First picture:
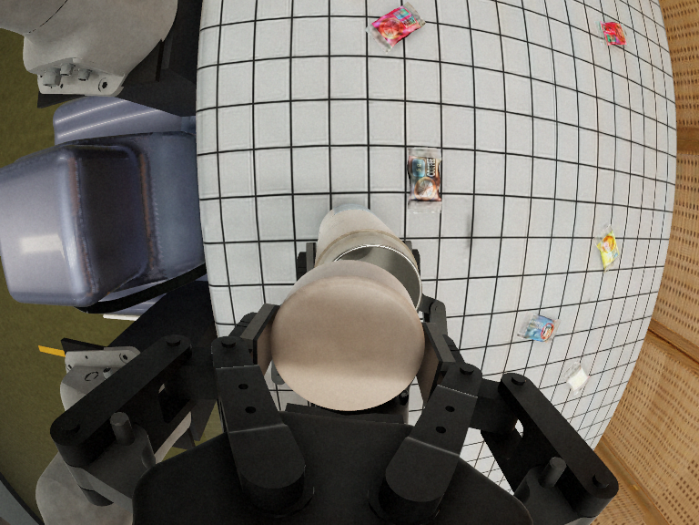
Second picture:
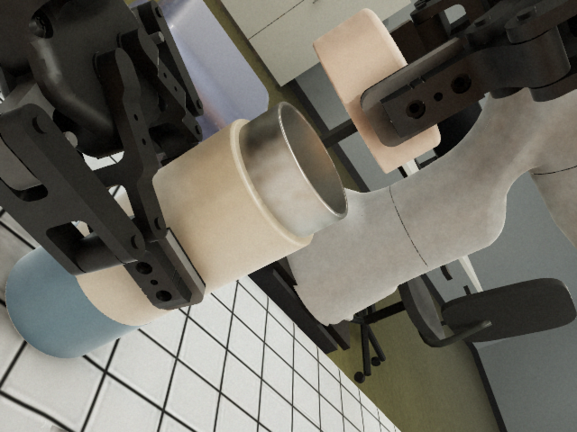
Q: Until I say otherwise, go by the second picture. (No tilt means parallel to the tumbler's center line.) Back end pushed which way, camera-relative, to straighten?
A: Toward the camera.
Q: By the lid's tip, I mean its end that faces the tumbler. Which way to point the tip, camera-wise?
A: Away from the camera.
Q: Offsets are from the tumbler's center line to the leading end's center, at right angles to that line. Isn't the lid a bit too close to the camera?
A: No
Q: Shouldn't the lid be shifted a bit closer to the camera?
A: Yes
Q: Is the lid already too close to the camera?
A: No
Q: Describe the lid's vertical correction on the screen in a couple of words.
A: Move it down
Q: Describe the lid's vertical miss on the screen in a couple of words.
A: Too far up
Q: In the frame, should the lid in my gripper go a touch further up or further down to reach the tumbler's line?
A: down
